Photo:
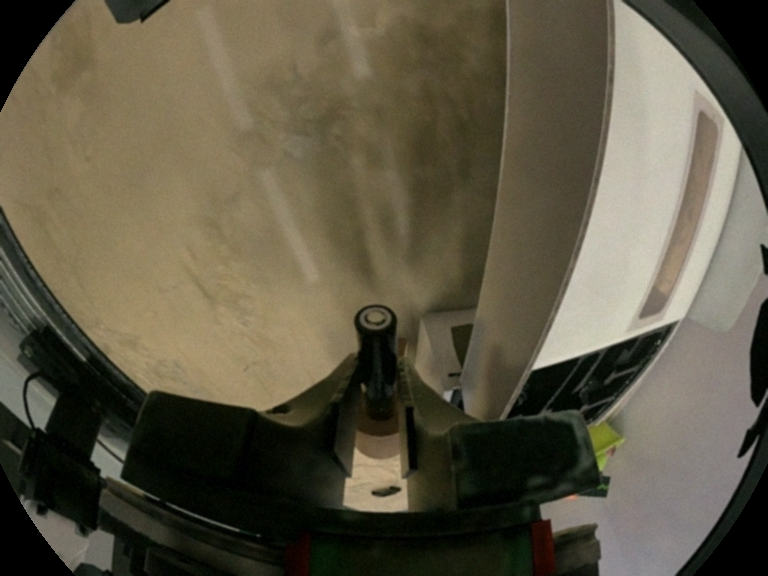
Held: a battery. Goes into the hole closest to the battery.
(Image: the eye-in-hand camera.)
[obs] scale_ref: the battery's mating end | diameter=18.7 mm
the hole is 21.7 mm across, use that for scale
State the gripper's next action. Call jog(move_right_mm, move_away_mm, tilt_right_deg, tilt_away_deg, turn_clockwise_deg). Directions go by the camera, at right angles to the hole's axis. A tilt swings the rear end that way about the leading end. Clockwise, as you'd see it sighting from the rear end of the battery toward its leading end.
jog(0.3, -0.6, 1, 0, 0)

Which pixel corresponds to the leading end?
(379, 398)

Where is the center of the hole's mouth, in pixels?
(380, 405)

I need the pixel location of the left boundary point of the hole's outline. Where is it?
(361, 405)

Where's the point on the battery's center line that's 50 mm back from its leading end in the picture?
(377, 342)

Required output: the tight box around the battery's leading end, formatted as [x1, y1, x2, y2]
[363, 385, 395, 412]

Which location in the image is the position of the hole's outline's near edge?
(380, 421)

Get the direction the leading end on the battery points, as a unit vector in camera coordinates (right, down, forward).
[0.01, 0.79, 0.61]

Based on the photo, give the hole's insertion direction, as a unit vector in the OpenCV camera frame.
[0.00, 0.79, 0.61]

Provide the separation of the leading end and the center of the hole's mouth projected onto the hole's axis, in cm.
0.63 cm

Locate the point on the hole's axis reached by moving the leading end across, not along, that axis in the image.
(380, 399)

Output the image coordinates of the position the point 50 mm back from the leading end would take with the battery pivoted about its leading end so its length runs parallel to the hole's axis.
(378, 342)

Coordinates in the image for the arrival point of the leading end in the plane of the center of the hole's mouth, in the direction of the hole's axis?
(379, 404)

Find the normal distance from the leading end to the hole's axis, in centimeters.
0.07 cm
